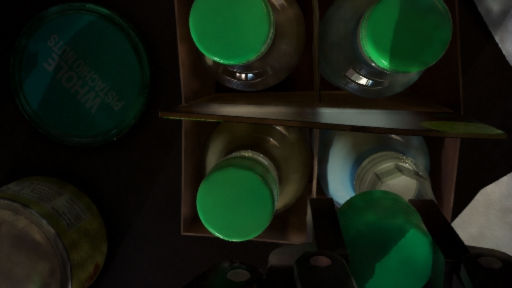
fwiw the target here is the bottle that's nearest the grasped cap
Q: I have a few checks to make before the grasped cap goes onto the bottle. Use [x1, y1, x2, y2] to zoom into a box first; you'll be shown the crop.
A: [250, 68, 470, 288]
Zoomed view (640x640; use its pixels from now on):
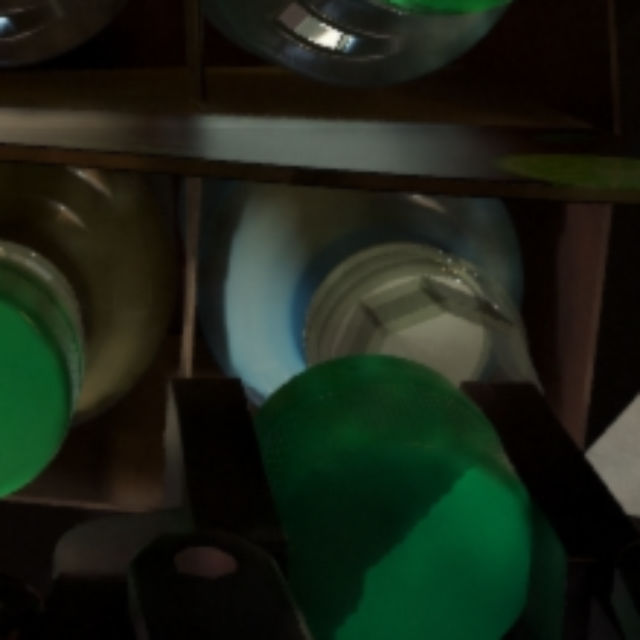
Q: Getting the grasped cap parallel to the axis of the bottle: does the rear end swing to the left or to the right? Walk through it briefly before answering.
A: Leading end at x=362, y=470
10 mm back along its center line: x=382, y=519
If it were straight, that would be at x=377, y=501
The difference has a component of 5.4 px to the right
At about 10.92 px/mm, that's 5.4 / 10.92 = 0.5 mm
Its rear end leans asin(0.5 / 10) = 3° that way, so its leading end points to the left
So: left
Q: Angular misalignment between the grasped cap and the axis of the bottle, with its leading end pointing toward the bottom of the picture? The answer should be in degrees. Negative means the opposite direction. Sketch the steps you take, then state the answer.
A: Leading end at x=362, y=470
10 mm back along its center line: x=382, y=519
If it were straight, that would be at x=377, y=501
The difference has a component of 18.0 px toward the bottom of the picture
At about 10.41 px/mm, that's 18.0 / 10.41 = 1.7 mm
Its rear end leans asin(1.7 / 10) = 10° that way, so its leading end points toward the top of the picture
So: -10
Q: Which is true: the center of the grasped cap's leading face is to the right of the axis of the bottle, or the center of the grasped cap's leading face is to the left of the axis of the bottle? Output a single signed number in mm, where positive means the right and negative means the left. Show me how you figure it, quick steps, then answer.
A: Leading end at x=362, y=470, bottle at x=445, y=394
Gap along the axis ≈ 16.0 mm
Pushed straight on, it lands at x=341, y=427
Its miss has a component of 102.3 px to the left
Scale that way ≈ 9.38 px/mm
Offset = 102.3 / 9.38 = 10.9 mm
So: -10.9
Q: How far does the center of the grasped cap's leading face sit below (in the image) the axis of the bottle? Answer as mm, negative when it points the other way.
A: 3.9
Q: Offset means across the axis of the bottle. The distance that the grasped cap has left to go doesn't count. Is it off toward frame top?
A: No
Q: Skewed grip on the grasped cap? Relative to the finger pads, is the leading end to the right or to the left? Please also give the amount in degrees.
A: 0°
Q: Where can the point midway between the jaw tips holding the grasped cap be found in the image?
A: x=342, y=465
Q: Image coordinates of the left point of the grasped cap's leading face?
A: x=235, y=470
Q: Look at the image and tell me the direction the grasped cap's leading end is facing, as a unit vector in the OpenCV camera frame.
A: [0.02, -0.31, 0.95]
